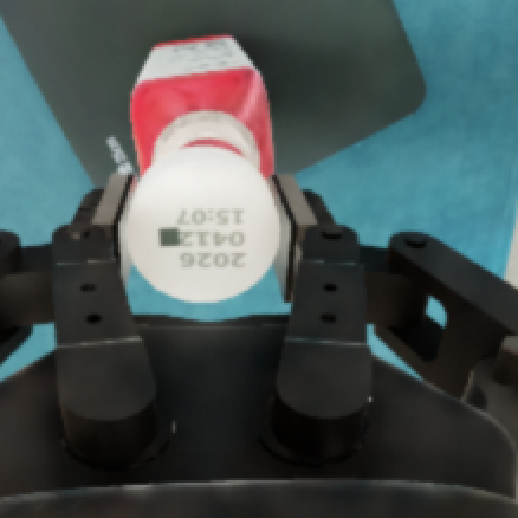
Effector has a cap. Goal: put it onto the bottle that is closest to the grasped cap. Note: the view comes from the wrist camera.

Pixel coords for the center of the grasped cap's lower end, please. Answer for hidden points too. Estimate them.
(202, 214)

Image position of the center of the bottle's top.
(207, 179)

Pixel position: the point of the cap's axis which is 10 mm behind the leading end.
(202, 227)

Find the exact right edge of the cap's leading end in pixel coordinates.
(273, 209)

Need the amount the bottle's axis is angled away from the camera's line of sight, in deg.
22

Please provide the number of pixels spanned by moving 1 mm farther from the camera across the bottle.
2.7

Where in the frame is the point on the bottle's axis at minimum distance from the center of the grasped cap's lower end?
(211, 223)

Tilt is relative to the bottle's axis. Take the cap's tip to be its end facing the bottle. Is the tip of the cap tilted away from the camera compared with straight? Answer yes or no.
yes

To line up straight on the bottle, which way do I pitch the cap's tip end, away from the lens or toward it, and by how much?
Toward the lens, 5°
